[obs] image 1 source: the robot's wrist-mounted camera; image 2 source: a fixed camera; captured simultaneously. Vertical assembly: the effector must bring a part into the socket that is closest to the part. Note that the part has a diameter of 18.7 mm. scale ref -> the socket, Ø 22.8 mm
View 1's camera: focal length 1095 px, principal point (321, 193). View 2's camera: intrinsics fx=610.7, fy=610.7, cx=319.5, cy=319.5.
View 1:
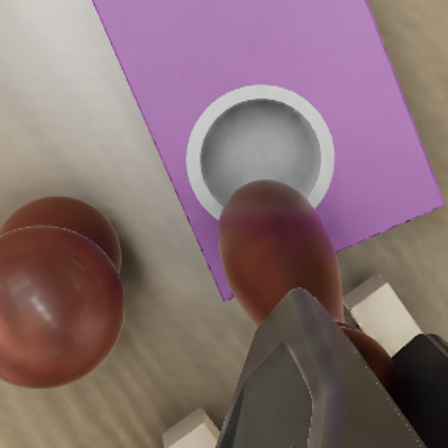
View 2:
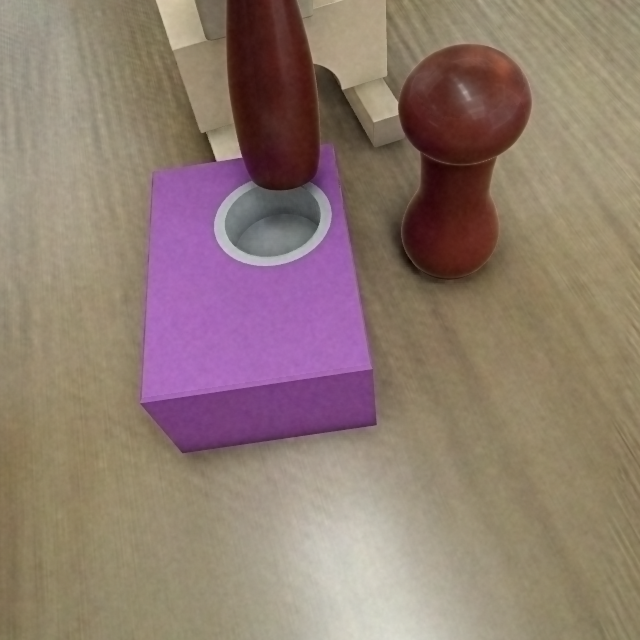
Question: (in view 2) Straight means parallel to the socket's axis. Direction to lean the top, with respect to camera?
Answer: Toward the camera.
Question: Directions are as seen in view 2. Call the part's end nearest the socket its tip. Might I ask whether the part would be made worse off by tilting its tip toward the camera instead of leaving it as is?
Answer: Yes
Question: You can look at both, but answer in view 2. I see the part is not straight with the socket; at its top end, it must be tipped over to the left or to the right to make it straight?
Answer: It must be tipped to the left.
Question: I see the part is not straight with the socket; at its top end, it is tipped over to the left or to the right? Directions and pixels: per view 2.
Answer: It is tipped to the right.
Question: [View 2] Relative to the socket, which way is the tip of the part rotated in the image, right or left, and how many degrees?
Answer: Left, 4 degrees
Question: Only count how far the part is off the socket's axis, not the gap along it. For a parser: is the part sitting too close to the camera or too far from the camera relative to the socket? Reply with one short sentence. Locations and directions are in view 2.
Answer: It is too far from the camera.
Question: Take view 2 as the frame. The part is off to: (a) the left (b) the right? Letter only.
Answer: b
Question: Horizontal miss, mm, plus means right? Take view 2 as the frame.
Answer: 5 mm
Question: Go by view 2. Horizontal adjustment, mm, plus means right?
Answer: -5 mm
